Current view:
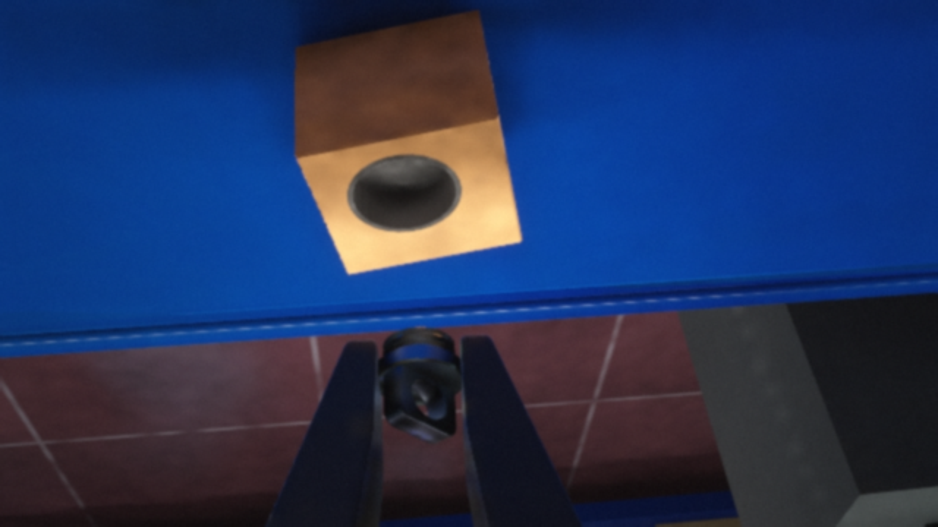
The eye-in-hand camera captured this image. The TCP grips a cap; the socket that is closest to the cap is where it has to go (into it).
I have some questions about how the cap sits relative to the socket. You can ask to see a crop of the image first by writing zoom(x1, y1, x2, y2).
zoom(130, 7, 650, 527)
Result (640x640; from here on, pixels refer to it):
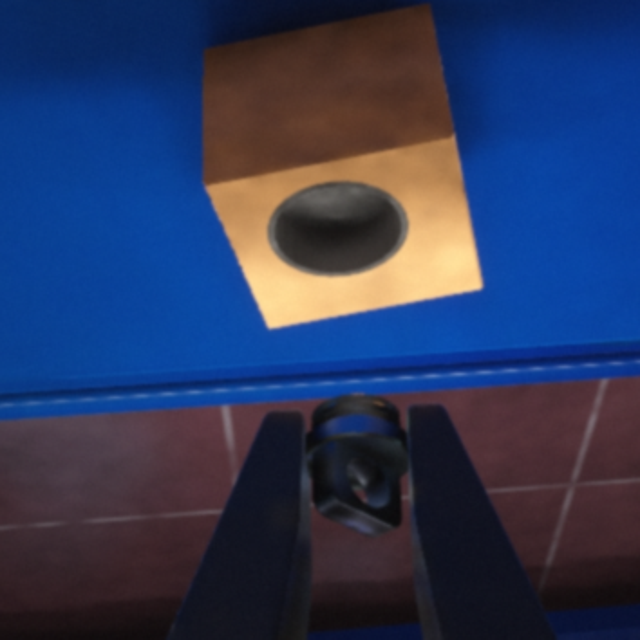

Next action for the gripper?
Tilt the cap's rear end 3° to the right, pivoting on its leading end. Move the cap 1.9 mm away from the viewer. Then guide it straight in.

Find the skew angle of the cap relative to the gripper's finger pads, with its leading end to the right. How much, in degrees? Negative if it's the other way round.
0

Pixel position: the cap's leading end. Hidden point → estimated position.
[355, 416]

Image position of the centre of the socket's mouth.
[338, 231]

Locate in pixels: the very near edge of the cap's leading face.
[353, 391]

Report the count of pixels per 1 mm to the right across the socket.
7.6

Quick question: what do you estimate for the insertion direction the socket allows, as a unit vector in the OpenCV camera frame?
[-0.11, -0.78, 0.61]

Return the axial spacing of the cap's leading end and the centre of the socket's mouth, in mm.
30.6 mm

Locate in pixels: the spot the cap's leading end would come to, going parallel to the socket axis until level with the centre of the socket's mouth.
[338, 221]

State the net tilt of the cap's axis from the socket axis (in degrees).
3°
